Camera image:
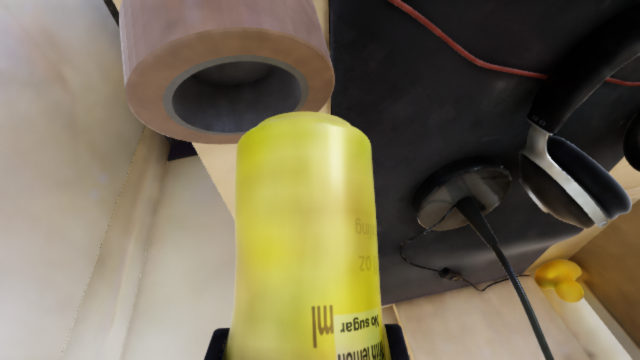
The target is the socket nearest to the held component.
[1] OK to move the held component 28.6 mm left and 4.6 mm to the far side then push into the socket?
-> Not yet. Tilt the held component's tail end 13° right, pivoting on its leading end. Then make that move, and slide it straight in.
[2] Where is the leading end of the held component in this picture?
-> x=304, y=135
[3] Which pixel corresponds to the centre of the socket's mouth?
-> x=241, y=103
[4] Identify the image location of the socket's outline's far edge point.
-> x=252, y=130
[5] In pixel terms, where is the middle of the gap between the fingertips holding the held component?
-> x=309, y=327
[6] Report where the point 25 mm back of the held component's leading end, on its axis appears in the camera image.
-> x=305, y=182
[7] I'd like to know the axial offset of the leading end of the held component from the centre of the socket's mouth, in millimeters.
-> 27.1 mm
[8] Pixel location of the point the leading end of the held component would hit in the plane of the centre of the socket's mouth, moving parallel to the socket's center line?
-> x=293, y=89
